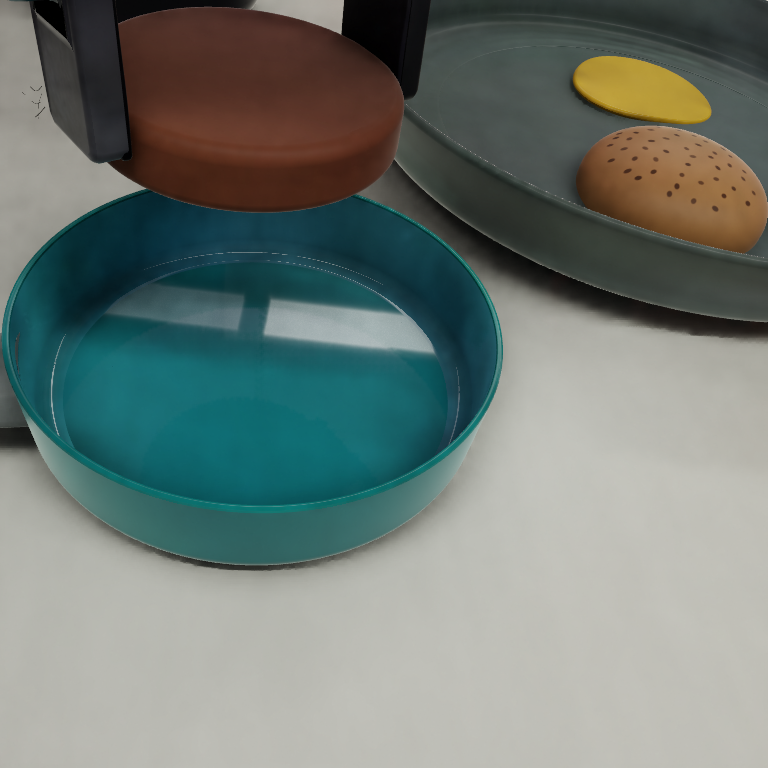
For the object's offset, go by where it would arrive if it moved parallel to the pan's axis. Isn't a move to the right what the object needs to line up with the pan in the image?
Yes

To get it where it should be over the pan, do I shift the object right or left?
right

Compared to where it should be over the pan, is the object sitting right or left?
left

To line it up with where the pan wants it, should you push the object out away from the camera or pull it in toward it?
Pull in

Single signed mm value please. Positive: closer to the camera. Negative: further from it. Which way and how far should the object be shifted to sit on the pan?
17
